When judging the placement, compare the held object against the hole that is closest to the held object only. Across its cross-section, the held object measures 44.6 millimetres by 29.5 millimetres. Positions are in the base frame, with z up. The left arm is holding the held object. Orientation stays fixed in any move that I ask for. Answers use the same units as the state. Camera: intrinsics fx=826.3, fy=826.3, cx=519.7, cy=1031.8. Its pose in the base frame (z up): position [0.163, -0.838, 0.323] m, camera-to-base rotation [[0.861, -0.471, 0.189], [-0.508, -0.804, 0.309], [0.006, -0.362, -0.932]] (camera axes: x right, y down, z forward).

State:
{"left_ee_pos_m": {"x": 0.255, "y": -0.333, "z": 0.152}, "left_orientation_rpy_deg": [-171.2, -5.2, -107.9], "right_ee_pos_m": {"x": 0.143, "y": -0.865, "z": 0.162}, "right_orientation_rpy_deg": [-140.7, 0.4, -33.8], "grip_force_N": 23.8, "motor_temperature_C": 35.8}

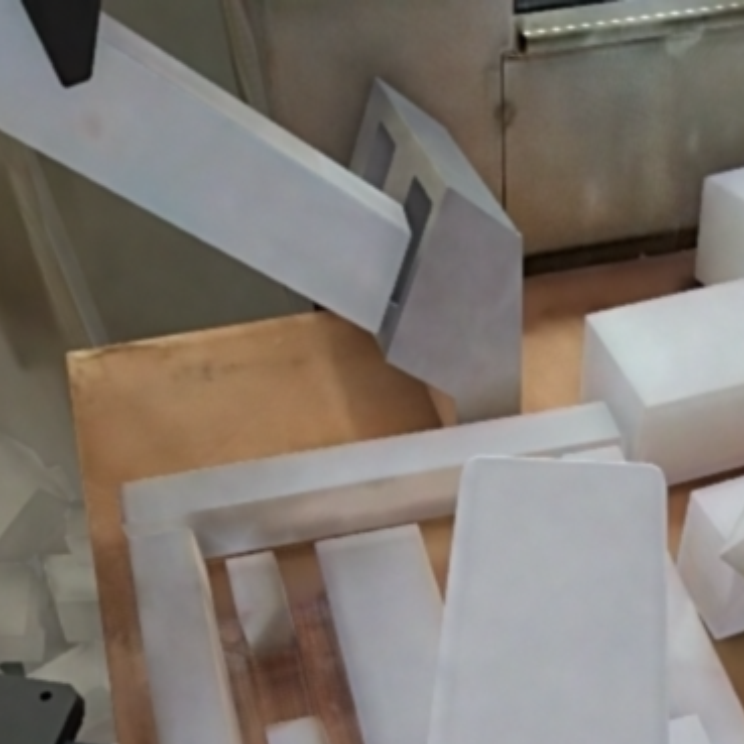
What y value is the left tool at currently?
-0.333
